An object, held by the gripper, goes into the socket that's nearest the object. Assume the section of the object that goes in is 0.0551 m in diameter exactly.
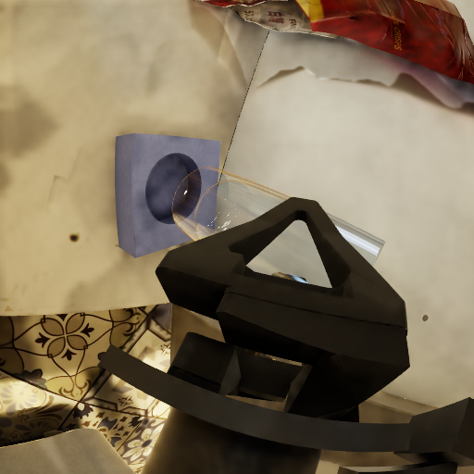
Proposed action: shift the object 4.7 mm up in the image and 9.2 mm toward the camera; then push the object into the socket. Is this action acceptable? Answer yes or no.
No. Swing the object's tail end 11 degrees up in the image and 3 degrees away from the camera, pivoting on its leading end. Then make that move, and guide it straight in.
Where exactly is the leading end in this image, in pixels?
(201, 200)
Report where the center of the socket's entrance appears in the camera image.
(176, 189)
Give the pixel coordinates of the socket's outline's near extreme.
(146, 182)
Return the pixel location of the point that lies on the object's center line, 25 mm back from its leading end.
(223, 213)
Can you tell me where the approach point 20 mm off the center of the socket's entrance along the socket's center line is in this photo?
(193, 192)
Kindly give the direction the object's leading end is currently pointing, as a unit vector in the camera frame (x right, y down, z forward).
[-0.71, -0.45, 0.55]
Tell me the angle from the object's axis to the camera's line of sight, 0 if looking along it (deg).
45
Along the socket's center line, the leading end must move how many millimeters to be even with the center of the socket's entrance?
21.3 mm
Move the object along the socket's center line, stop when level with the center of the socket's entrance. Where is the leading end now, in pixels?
(183, 196)
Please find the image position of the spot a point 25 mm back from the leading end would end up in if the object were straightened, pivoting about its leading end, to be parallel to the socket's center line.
(226, 206)
